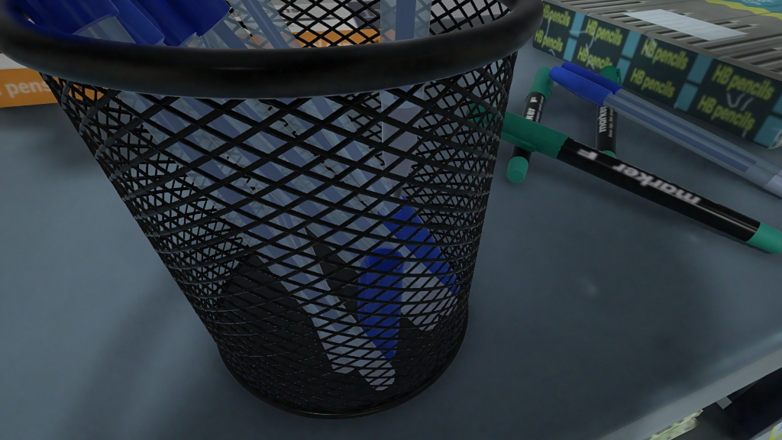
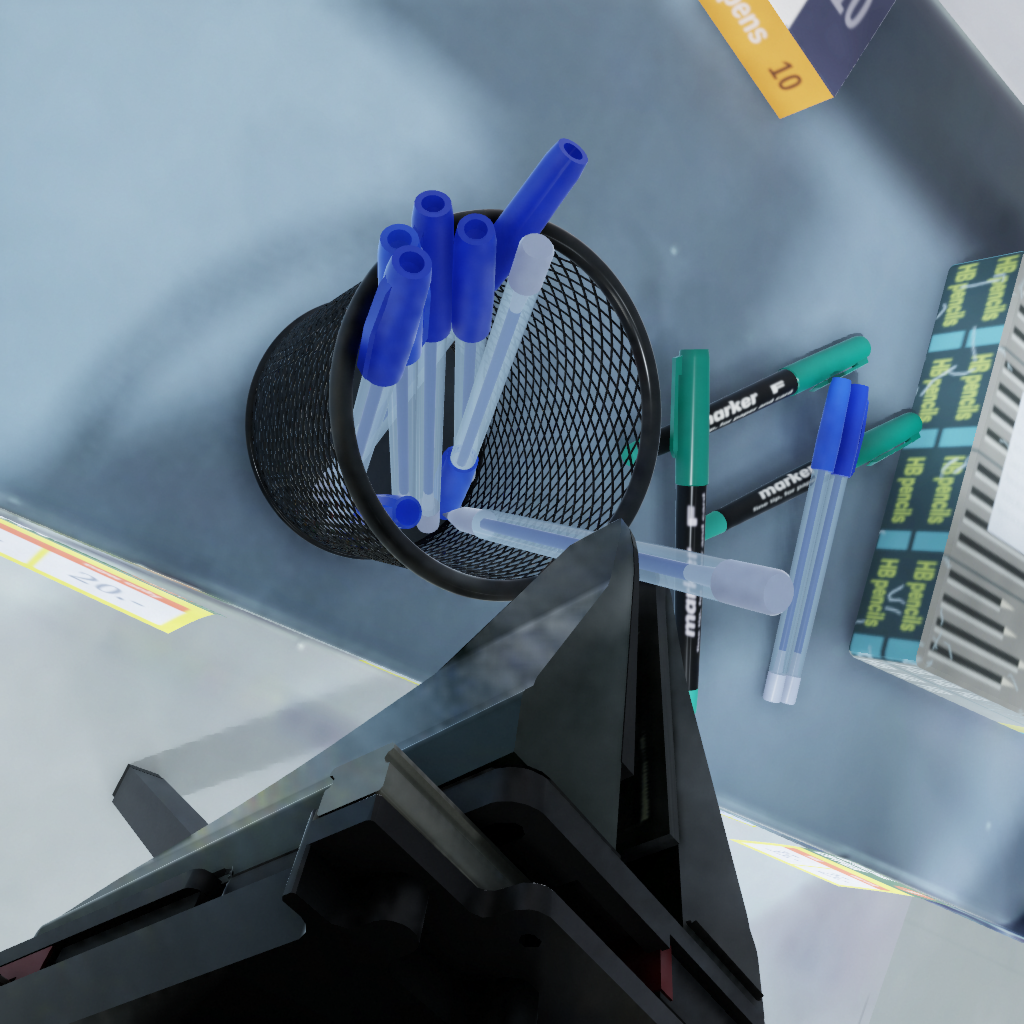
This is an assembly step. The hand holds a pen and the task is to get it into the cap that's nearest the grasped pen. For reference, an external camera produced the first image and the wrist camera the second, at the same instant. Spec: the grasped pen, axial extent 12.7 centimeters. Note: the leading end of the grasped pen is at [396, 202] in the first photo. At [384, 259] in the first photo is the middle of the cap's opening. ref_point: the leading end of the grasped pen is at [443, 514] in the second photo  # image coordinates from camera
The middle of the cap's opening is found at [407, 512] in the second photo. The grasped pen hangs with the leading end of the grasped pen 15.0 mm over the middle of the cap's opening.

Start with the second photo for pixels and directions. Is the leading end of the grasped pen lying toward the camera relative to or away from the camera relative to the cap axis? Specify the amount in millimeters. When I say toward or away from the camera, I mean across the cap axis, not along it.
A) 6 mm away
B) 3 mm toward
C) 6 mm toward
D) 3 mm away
D
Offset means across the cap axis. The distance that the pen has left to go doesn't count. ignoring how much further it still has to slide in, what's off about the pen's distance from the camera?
it's too far
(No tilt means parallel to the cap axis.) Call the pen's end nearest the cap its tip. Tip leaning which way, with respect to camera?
Away from the camera.
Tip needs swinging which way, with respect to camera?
Toward the camera.
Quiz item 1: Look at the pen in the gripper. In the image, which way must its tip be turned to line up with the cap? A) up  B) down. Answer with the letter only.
B
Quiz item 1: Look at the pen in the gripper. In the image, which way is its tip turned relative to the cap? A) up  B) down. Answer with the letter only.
A
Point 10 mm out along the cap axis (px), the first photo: [385, 227]
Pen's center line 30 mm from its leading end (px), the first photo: [402, 69]
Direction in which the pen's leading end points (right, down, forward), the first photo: [-0.03, 0.70, 0.71]
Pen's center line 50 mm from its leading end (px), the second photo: [535, 535]
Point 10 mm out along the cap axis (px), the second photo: [424, 513]
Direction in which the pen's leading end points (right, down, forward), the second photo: [-0.48, -0.10, 0.87]
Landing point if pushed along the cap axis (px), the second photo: [417, 512]
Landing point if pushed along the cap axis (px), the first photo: [394, 253]
